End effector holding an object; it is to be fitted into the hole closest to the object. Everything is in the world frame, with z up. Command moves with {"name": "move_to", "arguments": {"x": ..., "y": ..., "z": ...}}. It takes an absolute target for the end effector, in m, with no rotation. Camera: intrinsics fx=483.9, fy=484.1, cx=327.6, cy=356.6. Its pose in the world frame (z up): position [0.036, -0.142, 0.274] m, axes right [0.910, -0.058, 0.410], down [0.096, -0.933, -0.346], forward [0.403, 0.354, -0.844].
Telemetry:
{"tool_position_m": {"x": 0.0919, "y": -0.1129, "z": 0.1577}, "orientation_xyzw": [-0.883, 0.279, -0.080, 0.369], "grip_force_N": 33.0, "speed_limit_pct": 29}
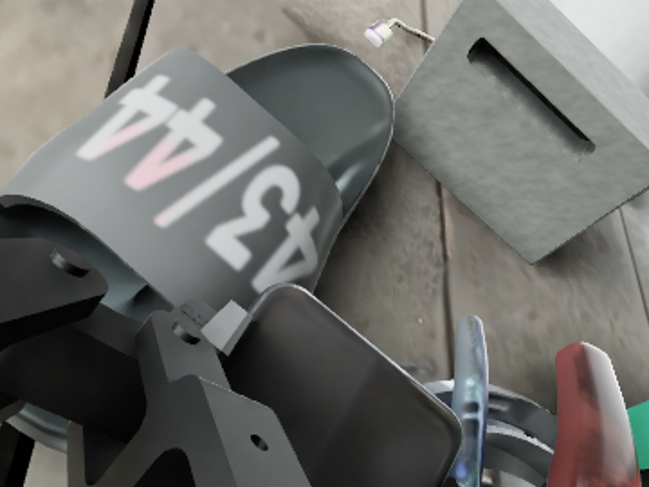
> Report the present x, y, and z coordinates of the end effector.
{"x": 0.0919, "y": -0.1129, "z": 0.1577}
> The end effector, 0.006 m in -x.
{"name": "move_to", "arguments": {"x": 0.0859, "y": -0.1129, "z": 0.1577}}
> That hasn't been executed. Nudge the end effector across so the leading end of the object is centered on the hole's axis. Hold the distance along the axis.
{"name": "move_to", "arguments": {"x": 0.0898, "y": -0.1114, "z": 0.1563}}
